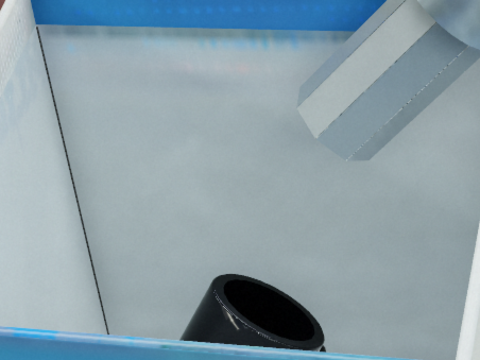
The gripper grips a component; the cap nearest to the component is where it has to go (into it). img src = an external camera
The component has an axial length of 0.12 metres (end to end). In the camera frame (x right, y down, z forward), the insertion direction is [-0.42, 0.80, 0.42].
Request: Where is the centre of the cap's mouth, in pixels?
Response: (269, 310)
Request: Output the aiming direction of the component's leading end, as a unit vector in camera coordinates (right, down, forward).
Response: [-0.57, 0.56, 0.60]
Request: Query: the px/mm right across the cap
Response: 5.8
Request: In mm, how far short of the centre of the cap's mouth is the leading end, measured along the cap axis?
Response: 36 mm
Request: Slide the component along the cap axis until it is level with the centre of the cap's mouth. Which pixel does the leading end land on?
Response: (233, 300)
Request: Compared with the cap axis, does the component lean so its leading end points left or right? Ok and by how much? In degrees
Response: 14.7° left
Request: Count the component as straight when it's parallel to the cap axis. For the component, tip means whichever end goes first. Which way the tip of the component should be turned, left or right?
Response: It should be turned to the right.
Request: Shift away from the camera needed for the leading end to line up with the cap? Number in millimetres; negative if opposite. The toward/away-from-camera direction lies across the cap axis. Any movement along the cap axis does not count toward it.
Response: +4
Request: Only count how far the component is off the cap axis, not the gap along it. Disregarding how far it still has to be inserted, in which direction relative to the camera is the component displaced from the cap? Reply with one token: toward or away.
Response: toward
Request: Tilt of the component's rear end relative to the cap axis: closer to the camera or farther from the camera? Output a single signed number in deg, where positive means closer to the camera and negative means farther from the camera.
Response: +12.0
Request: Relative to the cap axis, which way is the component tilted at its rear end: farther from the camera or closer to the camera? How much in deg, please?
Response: 12.0° closer
